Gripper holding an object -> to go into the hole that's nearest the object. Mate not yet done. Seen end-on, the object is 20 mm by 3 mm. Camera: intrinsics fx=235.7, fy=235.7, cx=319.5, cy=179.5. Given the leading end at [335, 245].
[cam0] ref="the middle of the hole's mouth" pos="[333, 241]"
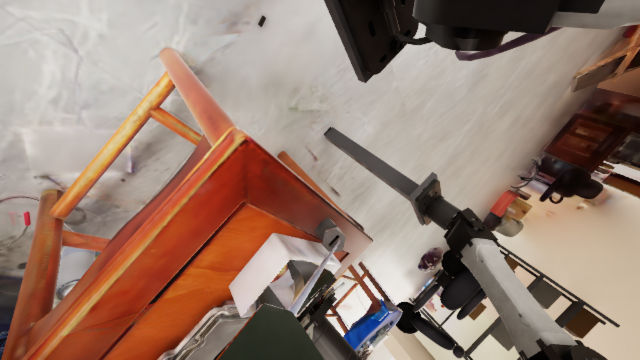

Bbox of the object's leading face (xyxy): [330, 239, 340, 251]
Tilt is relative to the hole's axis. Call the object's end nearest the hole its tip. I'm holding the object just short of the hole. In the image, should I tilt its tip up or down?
Up
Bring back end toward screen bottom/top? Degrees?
Toward screen bottom, 2°
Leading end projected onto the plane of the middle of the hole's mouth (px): [335, 245]
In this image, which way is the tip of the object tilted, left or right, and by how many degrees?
Right, 3 degrees
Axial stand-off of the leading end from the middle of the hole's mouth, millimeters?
Unclear from nearly end-on: roughly 0 to 7 mm. A side view would help.
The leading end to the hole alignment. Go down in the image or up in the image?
Up
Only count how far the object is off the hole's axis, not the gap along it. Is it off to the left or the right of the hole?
right
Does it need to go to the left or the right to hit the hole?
left
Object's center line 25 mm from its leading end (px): [333, 248]
